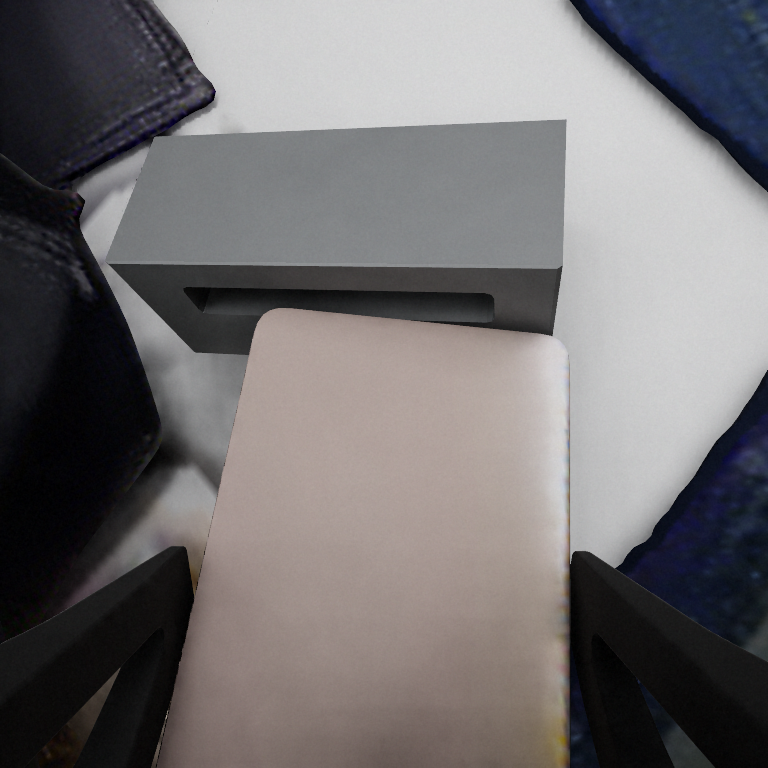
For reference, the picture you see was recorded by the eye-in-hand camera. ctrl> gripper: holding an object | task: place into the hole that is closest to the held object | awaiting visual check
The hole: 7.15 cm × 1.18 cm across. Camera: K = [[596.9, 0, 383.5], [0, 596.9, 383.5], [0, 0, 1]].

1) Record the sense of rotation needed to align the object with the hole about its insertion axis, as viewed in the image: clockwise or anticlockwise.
anticlockwise

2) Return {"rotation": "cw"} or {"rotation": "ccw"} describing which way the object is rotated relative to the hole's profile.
{"rotation": "cw"}

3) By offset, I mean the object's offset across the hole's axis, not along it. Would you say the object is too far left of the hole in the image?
No

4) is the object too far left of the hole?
no

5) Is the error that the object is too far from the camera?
Yes
